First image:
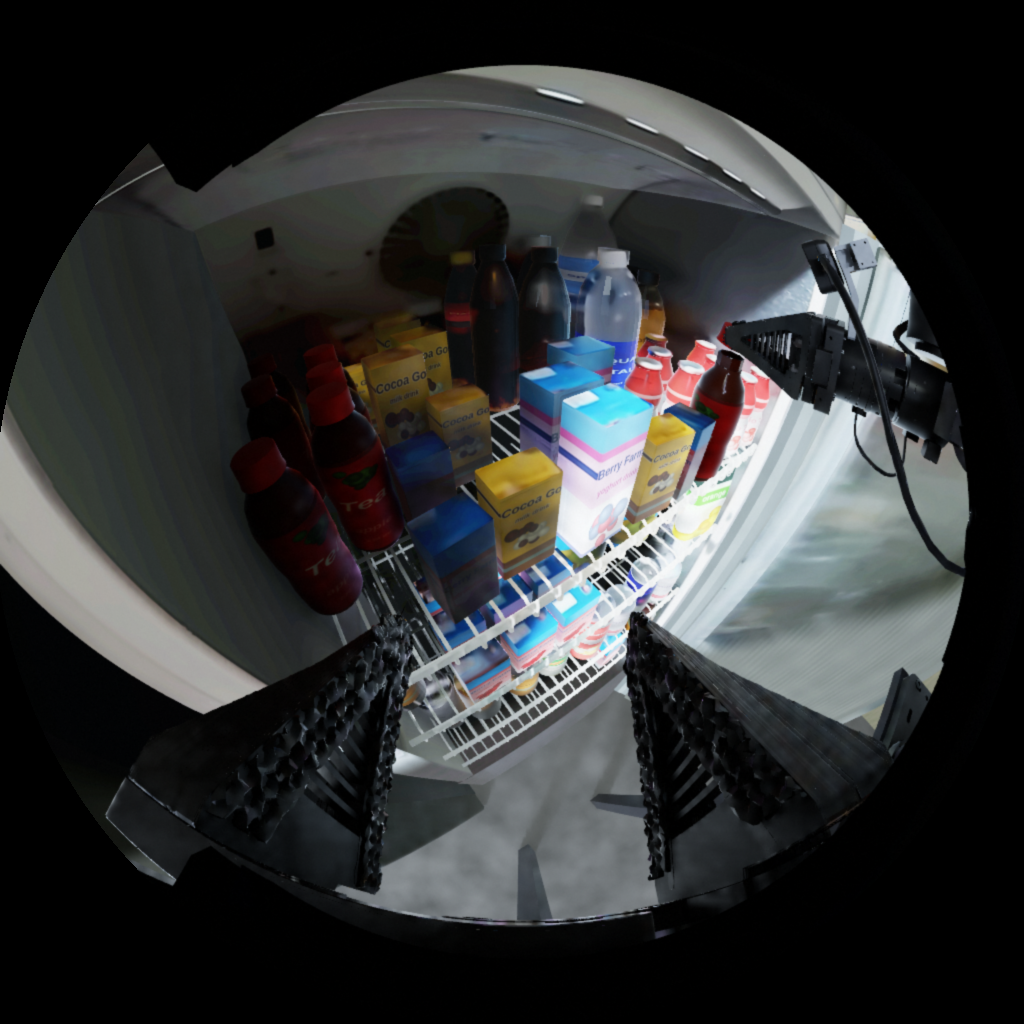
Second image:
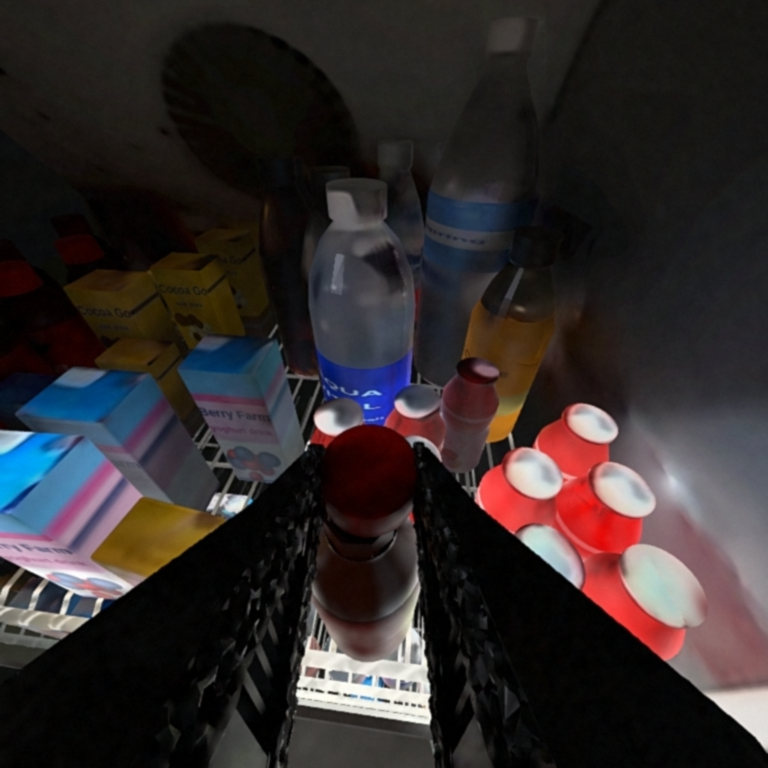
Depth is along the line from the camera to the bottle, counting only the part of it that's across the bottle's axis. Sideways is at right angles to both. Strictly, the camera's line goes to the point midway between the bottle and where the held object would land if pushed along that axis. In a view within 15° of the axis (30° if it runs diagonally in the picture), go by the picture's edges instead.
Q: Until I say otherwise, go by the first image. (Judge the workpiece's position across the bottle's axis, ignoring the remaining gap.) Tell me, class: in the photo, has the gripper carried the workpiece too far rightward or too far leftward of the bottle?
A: It has carried it too far leftward.
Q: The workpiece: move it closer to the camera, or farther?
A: Closer
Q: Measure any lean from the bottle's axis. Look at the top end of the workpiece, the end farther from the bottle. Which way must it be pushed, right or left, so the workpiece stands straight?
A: Left
